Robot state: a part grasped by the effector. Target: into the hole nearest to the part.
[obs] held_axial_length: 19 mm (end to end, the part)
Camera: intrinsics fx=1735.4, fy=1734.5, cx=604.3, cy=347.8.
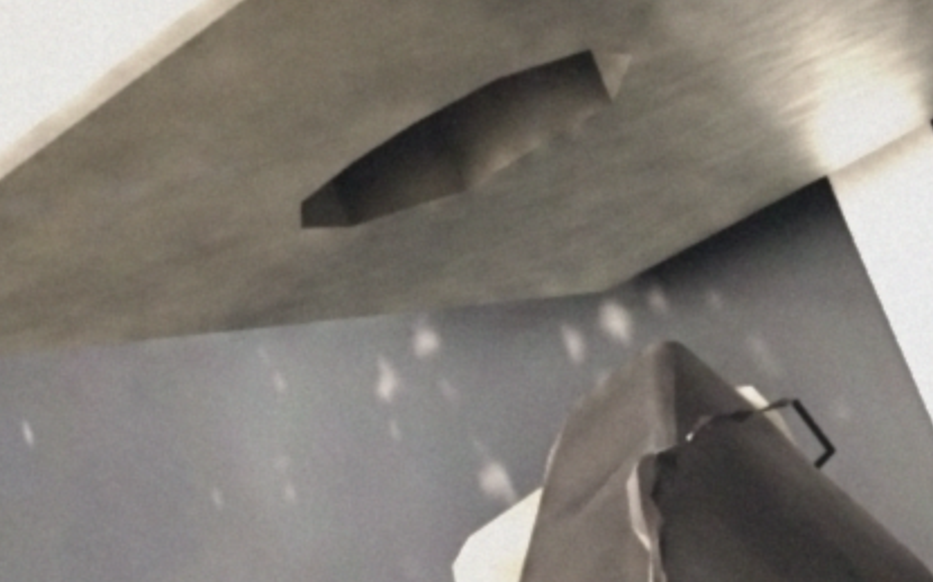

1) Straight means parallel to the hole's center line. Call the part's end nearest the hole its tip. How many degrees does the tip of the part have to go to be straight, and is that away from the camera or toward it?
9°, toward the camera

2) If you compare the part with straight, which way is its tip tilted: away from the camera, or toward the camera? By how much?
Away from the camera, 9 degrees

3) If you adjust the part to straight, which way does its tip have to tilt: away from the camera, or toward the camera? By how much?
Toward the camera, 9 degrees

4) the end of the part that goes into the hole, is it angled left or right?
left

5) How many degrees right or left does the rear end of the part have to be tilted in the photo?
4° left.
